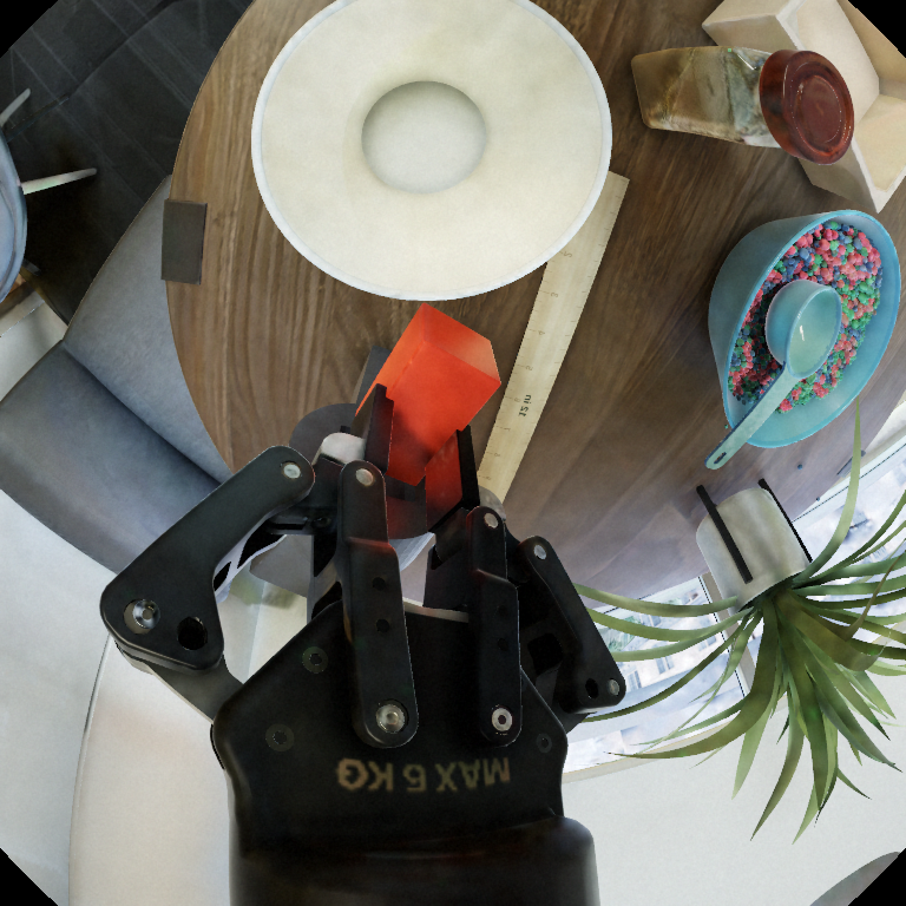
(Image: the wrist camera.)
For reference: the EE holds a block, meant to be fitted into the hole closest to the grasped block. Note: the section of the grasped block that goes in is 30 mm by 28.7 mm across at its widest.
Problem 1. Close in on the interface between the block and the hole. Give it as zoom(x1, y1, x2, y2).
zoom(290, 280, 560, 550)
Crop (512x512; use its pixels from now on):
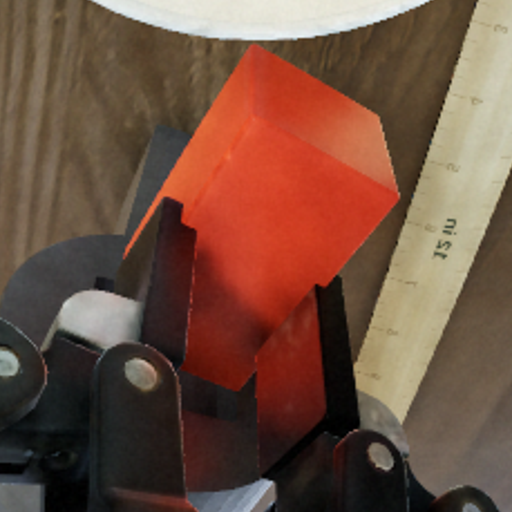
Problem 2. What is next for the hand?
Swing the block's tail end 8° left, pivoting on its leading end. Then push it straight in.
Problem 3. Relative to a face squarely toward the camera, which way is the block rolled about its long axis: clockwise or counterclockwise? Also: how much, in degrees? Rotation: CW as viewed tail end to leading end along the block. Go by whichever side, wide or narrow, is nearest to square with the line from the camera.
Counterclockwise, 21°
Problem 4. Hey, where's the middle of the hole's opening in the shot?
(163, 346)
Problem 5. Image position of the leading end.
(178, 319)
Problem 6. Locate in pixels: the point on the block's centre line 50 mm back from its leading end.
(311, 147)
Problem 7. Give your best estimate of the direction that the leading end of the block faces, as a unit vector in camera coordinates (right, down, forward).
[-0.56, 0.61, 0.56]
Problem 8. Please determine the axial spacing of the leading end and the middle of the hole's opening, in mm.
8.7 mm
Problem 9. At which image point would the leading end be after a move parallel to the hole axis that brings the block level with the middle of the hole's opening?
(165, 346)
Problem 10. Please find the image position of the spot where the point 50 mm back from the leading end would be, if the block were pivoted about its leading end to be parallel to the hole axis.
(279, 129)
